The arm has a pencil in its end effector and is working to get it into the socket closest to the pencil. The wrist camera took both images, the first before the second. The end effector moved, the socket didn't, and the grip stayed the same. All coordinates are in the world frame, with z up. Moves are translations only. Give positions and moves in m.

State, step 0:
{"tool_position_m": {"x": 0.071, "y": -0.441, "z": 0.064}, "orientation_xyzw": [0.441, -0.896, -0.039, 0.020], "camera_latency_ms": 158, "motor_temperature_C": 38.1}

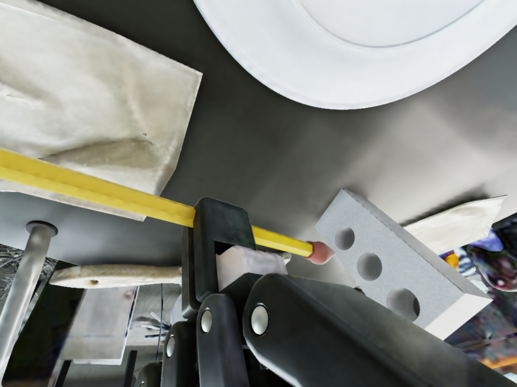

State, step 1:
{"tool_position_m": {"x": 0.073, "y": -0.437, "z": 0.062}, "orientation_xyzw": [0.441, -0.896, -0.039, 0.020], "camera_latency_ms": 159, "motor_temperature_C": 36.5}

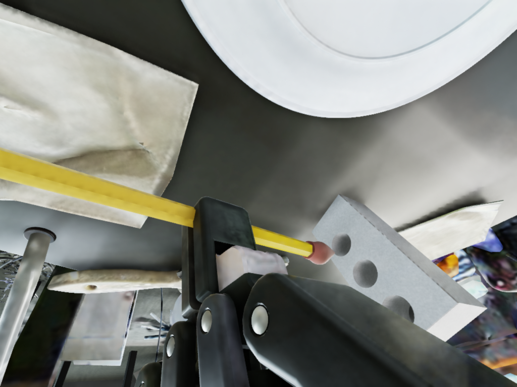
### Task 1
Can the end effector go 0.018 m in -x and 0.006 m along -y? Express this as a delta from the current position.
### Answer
{"x": -0.018, "y": -0.006, "z": 0.000}
